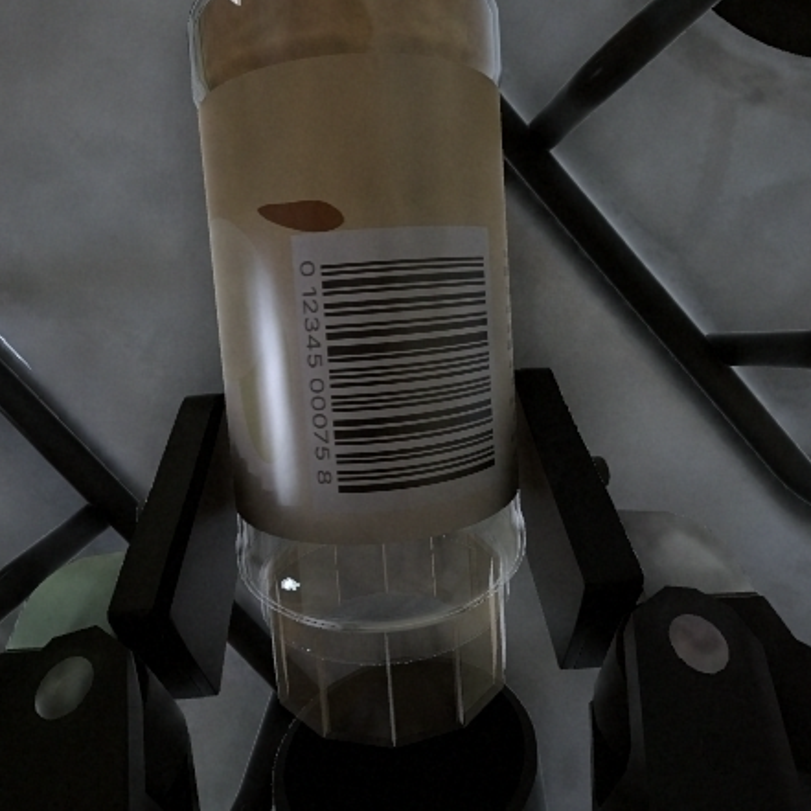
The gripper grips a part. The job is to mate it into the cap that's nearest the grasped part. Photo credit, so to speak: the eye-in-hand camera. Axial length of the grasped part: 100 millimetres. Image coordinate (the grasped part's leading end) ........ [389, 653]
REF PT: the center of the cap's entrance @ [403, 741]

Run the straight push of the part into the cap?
No. Swing the part's rear end 5 deg left, pivoting on its leading end. Then slide it straight in.

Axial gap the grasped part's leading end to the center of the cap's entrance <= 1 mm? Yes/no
No

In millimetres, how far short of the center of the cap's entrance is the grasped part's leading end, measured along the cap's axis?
15.6 mm

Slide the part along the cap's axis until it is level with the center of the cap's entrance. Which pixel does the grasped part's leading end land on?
[405, 740]
